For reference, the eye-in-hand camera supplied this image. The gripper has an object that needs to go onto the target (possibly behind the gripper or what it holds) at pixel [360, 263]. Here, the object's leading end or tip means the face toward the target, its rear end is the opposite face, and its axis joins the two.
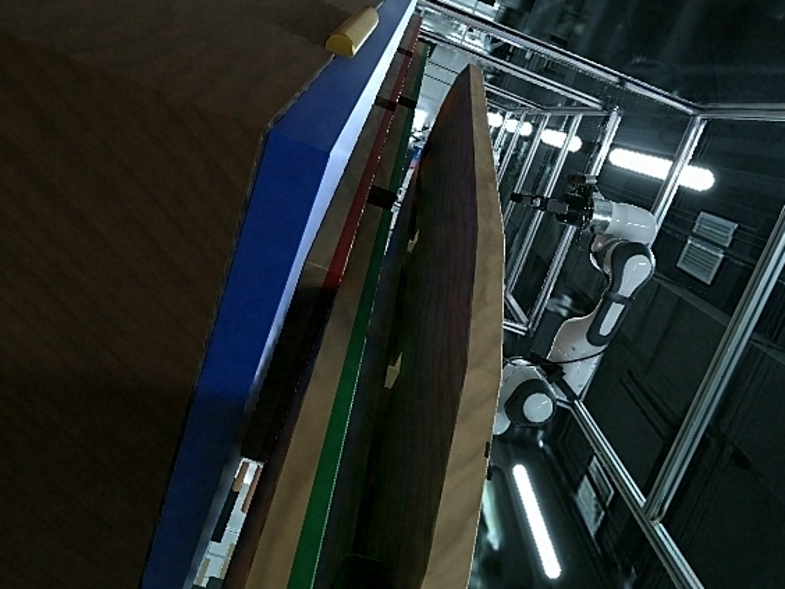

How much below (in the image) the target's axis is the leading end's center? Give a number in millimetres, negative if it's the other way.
1

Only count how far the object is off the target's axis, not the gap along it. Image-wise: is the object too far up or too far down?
Too far down

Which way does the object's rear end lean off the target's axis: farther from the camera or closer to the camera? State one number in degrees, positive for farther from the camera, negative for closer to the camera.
-0.3

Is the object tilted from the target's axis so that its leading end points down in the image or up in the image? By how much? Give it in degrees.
0.6 degrees up
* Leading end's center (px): (404, 282)
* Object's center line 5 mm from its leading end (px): (417, 287)
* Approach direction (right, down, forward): [-0.93, -0.35, -0.11]
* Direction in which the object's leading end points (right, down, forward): [-0.93, -0.36, -0.10]
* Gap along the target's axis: 18 mm
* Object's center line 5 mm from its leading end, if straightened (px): (417, 286)
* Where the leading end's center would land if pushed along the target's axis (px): (359, 266)
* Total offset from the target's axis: 5 mm
